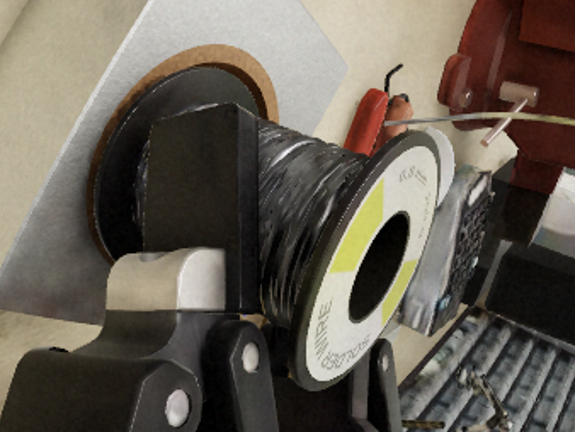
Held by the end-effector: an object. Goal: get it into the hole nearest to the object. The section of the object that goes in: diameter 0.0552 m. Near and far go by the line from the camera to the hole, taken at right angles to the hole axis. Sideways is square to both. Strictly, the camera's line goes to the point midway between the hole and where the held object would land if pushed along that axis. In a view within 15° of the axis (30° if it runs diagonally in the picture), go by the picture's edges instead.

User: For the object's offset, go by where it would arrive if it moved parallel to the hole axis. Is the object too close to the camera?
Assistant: Yes.
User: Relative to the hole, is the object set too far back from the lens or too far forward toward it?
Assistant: Too far forward toward the lens, 7.1 mm.
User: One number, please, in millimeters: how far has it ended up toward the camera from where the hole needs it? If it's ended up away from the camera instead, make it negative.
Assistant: +7.1 mm
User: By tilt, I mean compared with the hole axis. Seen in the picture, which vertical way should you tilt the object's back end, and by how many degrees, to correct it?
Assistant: Down, 3°
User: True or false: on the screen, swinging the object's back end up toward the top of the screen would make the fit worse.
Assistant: True
